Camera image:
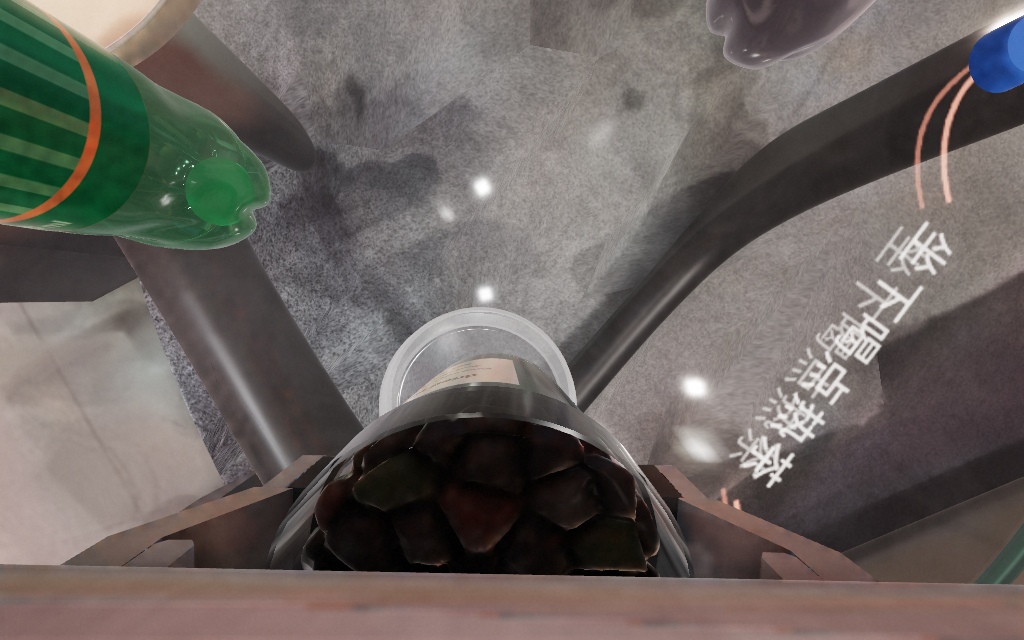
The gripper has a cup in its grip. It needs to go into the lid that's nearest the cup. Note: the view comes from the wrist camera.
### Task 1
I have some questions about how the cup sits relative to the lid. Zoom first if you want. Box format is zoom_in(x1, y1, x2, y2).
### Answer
zoom_in(250, 210, 680, 640)
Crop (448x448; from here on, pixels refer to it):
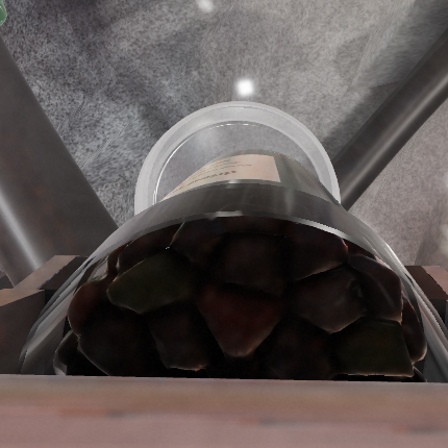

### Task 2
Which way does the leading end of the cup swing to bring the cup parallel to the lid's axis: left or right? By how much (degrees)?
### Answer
right, 2°

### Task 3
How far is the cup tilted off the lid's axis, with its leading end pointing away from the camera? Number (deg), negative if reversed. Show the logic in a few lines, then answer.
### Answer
If it were straight, the cup would be seen about 21° from end-on
It's seen about 25° from end-on
Its rear end leans 25 - 21 = 4° farther from the camera, so its leading end points closer to the camera
Final answer: -4

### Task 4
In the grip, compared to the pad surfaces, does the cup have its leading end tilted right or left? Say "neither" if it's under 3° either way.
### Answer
neither

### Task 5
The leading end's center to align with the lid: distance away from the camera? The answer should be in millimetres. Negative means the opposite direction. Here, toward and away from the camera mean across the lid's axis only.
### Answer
-3.1

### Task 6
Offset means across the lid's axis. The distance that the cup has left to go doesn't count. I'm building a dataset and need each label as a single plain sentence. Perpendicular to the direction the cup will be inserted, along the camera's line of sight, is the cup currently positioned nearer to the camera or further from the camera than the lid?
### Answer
It is positioned further from the camera.

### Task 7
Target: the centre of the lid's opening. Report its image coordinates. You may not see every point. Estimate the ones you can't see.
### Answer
(237, 208)

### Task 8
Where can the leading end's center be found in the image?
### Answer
(254, 224)

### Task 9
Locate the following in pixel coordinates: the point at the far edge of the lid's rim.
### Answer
(220, 293)

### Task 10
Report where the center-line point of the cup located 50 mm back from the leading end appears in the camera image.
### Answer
(246, 339)

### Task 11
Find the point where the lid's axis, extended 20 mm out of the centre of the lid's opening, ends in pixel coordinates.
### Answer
(230, 231)

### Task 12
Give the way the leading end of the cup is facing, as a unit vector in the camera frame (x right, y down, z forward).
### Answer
[-0.02, -0.14, 0.99]

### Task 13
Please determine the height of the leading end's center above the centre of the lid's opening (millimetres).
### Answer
2.9 mm

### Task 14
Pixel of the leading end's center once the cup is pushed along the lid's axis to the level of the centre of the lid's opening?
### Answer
(254, 220)

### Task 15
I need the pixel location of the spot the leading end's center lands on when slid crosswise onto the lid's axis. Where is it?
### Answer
(236, 211)
